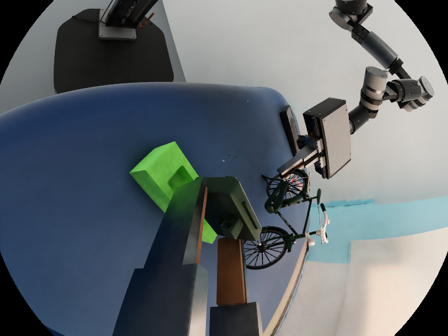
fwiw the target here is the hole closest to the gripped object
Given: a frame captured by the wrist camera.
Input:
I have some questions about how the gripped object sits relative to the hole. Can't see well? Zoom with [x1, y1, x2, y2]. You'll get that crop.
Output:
[120, 110, 280, 270]
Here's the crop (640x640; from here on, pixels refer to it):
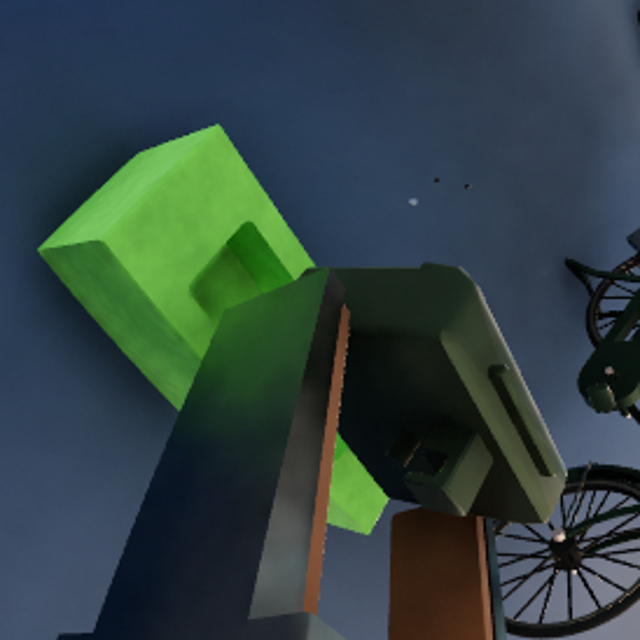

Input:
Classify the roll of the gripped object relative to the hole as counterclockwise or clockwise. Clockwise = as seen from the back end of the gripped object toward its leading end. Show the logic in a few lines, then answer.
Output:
Across its leading end, its midline runs from (327, 424) to (370, 362)
Matched to the hole, that would run from (329, 425) to (369, 361)
So it's rolled about 3° clockwise
=> Clockwise

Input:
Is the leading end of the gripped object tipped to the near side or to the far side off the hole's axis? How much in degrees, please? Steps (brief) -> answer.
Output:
If it were straight, the gripped object would be seen about 46° from end-on
It's seen about 47° from end-on
Its back end leans 47 - 46 = 1° to the far side, so its leading end points to the near side
=> Near side, 1°

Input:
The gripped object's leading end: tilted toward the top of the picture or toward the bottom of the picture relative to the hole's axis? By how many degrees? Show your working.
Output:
Leading end at (349, 392)
30 mm back along its center line: (514, 408)
If it were straight, that would be at (513, 408)
The difference has a component of 0.3 px toward the bottom of the picture
At about 7.45 px/mm, that's 0.3 / 7.45 = 0.0 mm
Its back end leans asin(0.0 / 30) = 0° that way
=> 0°

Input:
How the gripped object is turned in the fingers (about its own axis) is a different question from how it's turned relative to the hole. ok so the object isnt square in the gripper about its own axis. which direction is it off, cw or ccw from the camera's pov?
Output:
cw
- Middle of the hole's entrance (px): (293, 348)
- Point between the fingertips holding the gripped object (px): (373, 428)
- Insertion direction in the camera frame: [-0.79, 0.08, 0.61]
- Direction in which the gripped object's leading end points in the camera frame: [-0.79, 0.08, 0.61]
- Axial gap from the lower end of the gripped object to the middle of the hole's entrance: 15.5 mm
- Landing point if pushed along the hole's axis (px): (286, 384)
